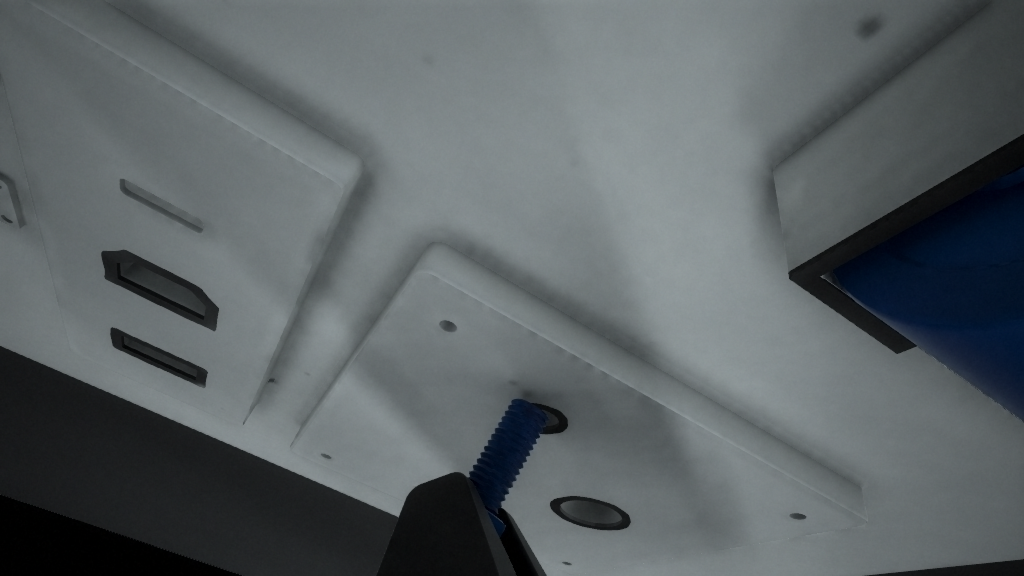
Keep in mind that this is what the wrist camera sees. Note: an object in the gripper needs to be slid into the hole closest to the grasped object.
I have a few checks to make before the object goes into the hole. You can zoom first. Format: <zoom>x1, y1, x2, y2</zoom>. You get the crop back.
<zoom>390, 280, 640, 530</zoom>
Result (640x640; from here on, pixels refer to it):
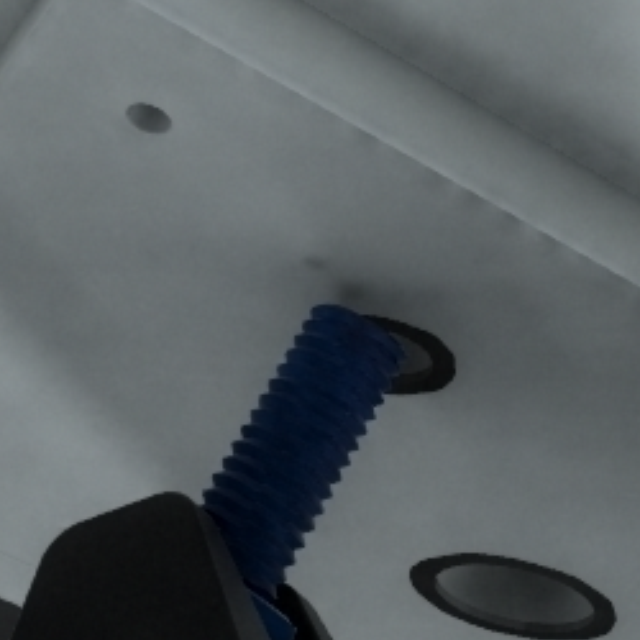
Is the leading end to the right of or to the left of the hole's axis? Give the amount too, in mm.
1.9 mm left
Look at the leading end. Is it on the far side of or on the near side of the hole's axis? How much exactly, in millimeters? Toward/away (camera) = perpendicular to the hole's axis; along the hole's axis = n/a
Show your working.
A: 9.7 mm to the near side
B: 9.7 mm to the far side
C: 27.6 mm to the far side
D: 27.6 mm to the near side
Leading end at (361, 330), hole at (380, 356)
Gap along the axis ≈ 3.4 mm
Pushed straight in, it lands at (370, 292)
Its miss has a component of 59.7 px to the near side
Scale that way ≈ 6.14 px/mm
Offset = 59.7 / 6.14 = 9.7 mm
Answer: A
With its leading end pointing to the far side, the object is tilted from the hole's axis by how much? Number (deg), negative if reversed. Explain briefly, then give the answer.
If it were straight, the object would be seen about 61° from end-on
It's seen about 75° from end-on
Its back end leans 75 - 61 = 14° to the far side, so its leading end points to the near side
Answer: -14
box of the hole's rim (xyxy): [329, 327, 432, 383]
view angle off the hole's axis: 62 degrees
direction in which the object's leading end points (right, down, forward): [0.51, -0.75, 0.42]
